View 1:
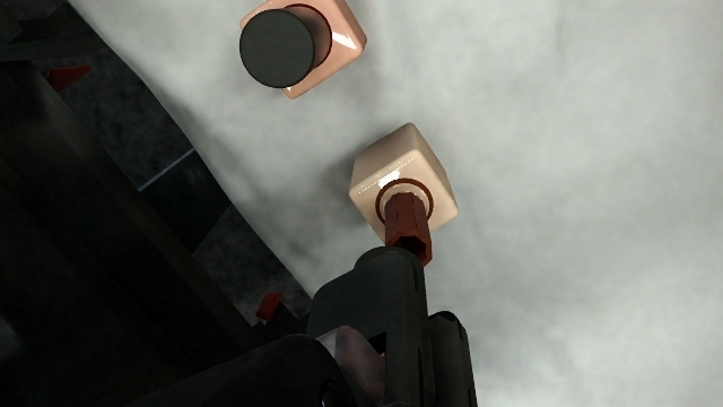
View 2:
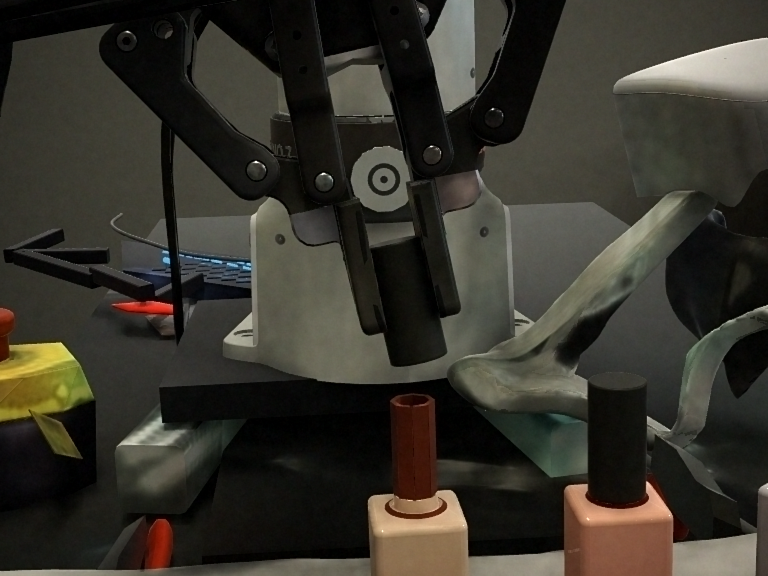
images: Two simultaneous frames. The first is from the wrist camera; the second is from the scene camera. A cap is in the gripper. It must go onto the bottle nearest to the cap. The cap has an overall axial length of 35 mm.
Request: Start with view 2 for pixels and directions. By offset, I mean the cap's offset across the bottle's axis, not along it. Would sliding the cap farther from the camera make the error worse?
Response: Yes
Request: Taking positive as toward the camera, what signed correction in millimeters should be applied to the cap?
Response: +4.7 mm
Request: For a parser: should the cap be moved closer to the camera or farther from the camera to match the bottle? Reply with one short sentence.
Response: It should be moved closer to the camera.
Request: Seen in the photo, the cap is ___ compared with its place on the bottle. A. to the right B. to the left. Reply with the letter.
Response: A
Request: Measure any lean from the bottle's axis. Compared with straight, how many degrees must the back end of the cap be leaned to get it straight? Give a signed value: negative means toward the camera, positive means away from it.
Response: -6°
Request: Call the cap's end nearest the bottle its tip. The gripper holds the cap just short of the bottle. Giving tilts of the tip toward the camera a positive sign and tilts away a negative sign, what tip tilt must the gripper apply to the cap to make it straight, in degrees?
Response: -6°
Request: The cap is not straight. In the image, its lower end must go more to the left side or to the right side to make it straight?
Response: left
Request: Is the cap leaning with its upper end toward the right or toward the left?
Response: Its upper end is leaning toward the left.
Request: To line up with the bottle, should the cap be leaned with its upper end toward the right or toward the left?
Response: Its upper end should be leaned toward the right.
